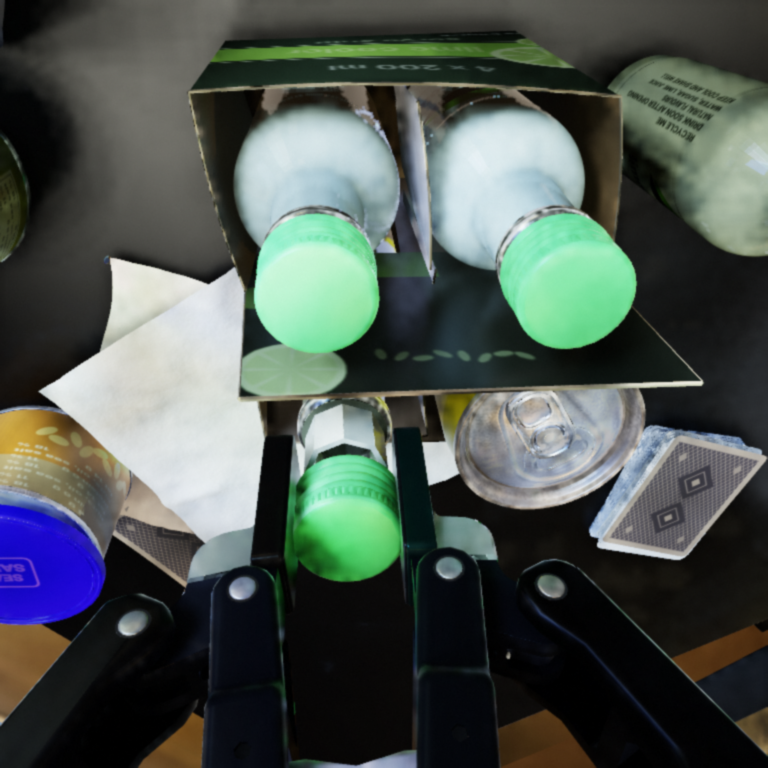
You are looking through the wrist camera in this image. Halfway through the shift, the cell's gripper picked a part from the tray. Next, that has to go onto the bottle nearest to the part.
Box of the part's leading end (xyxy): [294, 451, 399, 534]
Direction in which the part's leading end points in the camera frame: [-0.06, -0.48, 0.88]
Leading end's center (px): (347, 494)
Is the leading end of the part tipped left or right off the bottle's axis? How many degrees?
Right, 1°
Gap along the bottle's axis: 4.2 mm
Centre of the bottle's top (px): (346, 470)
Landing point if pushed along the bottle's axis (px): (347, 482)
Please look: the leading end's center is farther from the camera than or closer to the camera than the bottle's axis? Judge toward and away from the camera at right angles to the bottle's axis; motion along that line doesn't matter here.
Farther
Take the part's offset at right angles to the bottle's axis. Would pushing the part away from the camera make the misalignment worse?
Yes
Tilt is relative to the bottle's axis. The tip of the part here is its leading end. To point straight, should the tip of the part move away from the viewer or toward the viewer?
toward
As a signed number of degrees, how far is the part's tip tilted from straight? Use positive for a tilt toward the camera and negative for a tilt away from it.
-5°
